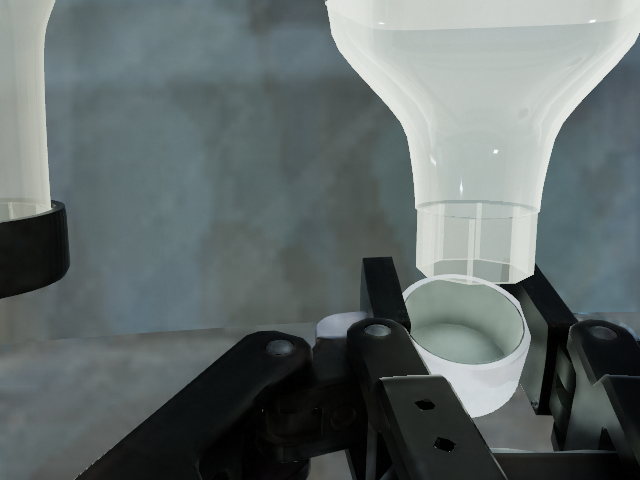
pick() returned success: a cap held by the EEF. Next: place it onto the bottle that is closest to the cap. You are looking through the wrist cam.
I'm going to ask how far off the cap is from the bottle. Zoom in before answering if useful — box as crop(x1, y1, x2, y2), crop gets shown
crop(330, 200, 590, 460)
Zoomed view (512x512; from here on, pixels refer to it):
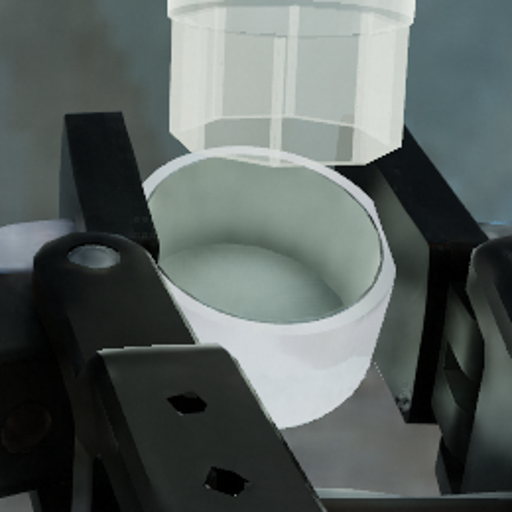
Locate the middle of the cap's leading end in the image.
(261, 233)
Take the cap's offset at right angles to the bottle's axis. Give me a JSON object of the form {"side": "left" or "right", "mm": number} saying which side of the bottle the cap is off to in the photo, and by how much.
{"side": "left", "mm": 1.9}
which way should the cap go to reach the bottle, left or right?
right
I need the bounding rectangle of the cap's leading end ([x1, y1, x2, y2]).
[127, 146, 397, 335]
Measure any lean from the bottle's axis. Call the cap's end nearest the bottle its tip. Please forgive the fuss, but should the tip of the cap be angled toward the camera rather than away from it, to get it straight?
No
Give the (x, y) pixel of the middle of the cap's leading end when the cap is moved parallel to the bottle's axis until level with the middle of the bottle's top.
(265, 136)
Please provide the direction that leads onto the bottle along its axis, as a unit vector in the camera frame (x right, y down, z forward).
[0.00, -0.98, -0.20]
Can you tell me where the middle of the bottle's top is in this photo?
(282, 138)
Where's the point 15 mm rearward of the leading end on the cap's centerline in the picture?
(243, 322)
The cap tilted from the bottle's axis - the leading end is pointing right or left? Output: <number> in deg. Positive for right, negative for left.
6
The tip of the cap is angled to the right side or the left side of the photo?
It is angled to the right side.
